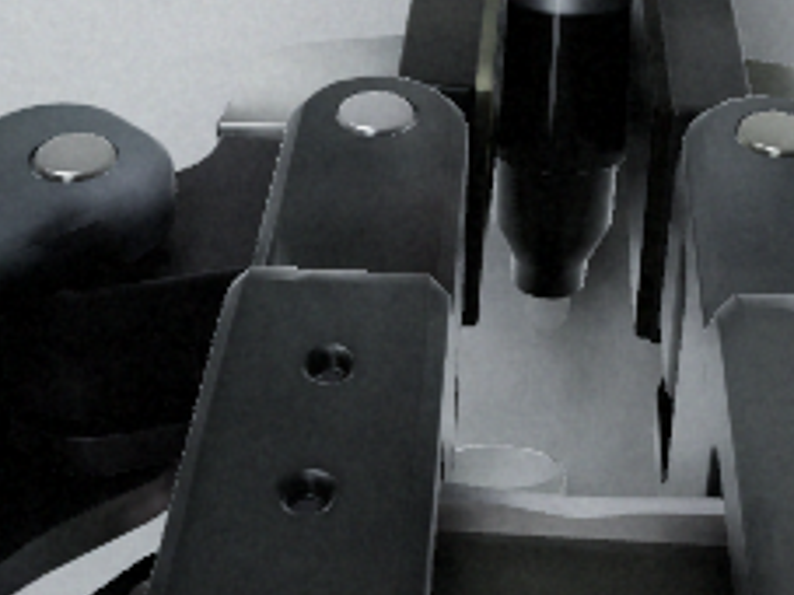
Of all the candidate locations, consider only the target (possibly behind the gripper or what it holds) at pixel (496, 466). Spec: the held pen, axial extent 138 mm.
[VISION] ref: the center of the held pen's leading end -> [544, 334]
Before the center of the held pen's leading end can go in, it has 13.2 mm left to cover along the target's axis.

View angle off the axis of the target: 71 deg
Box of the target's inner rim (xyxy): [436, 446, 556, 488]
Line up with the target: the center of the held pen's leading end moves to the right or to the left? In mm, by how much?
Left, 4.2 mm
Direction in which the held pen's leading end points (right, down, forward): [-0.04, 0.92, 0.40]
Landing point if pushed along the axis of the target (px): [540, 468]
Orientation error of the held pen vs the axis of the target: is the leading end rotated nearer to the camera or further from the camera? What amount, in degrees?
Further, 18 deg
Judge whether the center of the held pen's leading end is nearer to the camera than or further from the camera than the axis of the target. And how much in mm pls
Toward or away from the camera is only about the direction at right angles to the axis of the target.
Nearer, 0.1 mm
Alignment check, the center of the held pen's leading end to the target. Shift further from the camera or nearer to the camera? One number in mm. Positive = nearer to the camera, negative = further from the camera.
-0.1
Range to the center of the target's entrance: 17.7 cm
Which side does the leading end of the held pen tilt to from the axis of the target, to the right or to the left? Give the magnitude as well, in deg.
Left, 1 deg
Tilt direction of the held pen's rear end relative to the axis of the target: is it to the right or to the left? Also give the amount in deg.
Right, 1 deg
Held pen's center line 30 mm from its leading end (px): [562, 47]
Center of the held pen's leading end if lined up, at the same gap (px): [500, 332]
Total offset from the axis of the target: 4.2 mm
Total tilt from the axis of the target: 18 deg
